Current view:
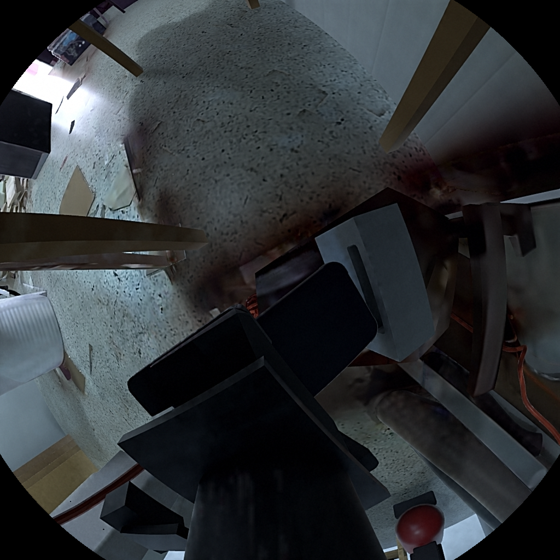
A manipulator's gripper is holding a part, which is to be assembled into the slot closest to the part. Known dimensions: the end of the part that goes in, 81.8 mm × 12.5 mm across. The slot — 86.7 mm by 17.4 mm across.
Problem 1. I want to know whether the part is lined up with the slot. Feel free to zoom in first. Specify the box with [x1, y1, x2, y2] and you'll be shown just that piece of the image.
[240, 200, 450, 410]
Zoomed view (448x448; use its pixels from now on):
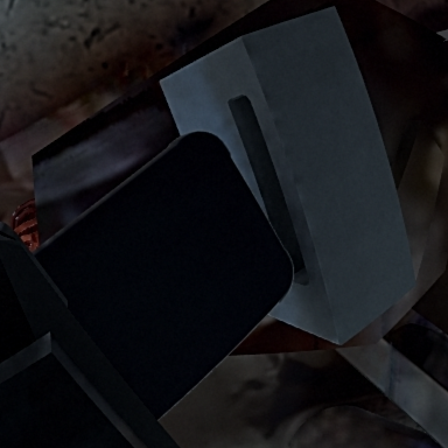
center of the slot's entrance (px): [271, 193]
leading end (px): [254, 203]
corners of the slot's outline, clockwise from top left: [226, 99], [247, 92], [311, 287], [288, 280]
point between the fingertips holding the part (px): [53, 380]
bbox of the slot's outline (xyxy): [226, 92, 311, 287]
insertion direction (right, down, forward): [0.90, -0.38, 0.21]
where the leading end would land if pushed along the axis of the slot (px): [271, 194]
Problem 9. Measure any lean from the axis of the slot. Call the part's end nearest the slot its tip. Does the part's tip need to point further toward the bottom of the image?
Yes
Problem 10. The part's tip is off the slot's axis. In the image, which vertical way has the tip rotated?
Up
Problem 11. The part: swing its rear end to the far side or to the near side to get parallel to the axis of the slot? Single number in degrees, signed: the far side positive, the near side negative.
3
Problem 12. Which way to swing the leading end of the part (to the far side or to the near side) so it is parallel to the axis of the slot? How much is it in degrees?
near side, 3°
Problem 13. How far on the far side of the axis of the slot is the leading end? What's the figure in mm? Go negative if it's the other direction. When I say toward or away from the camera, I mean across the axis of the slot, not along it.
0.3
